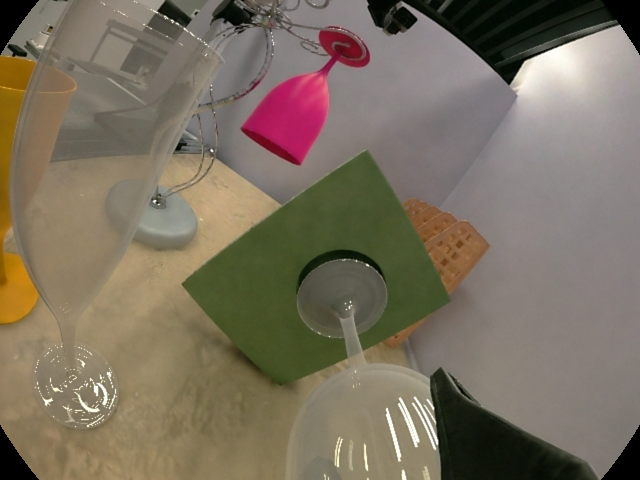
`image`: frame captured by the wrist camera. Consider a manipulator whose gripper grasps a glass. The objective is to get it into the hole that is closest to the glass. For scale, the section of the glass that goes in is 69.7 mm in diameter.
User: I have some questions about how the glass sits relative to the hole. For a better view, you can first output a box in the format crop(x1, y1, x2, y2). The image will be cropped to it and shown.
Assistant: crop(220, 130, 570, 480)
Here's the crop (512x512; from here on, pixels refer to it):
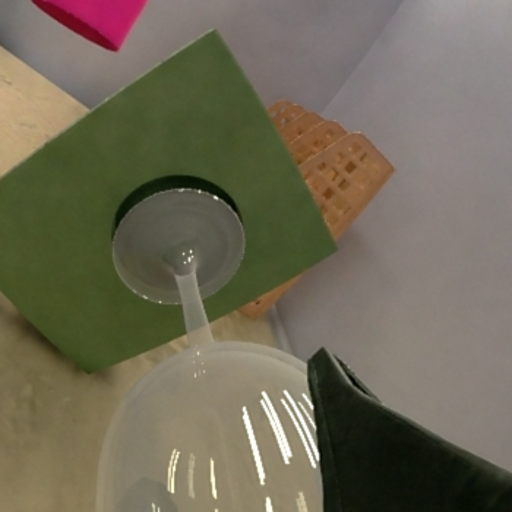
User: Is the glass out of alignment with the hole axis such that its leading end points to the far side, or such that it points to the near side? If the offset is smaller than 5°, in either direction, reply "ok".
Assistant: ok
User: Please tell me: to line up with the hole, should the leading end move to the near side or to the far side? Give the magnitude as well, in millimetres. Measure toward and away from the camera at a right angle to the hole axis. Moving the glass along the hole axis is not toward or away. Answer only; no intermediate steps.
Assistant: 4.0 mm to the near side
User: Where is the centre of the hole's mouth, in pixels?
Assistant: [177, 237]
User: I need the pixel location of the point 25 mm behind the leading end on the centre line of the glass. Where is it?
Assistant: [185, 276]
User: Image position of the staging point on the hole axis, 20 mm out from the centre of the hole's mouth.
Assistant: [179, 257]
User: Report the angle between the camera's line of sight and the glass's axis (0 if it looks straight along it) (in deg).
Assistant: 31
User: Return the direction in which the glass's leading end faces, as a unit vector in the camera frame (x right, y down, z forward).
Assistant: [-0.04, -0.29, 0.96]
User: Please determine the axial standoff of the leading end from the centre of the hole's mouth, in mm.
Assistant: 6.4
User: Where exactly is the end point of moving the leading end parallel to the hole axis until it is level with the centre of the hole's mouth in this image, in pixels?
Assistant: [178, 243]
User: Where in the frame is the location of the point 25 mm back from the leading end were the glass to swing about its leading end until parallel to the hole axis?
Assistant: [181, 277]
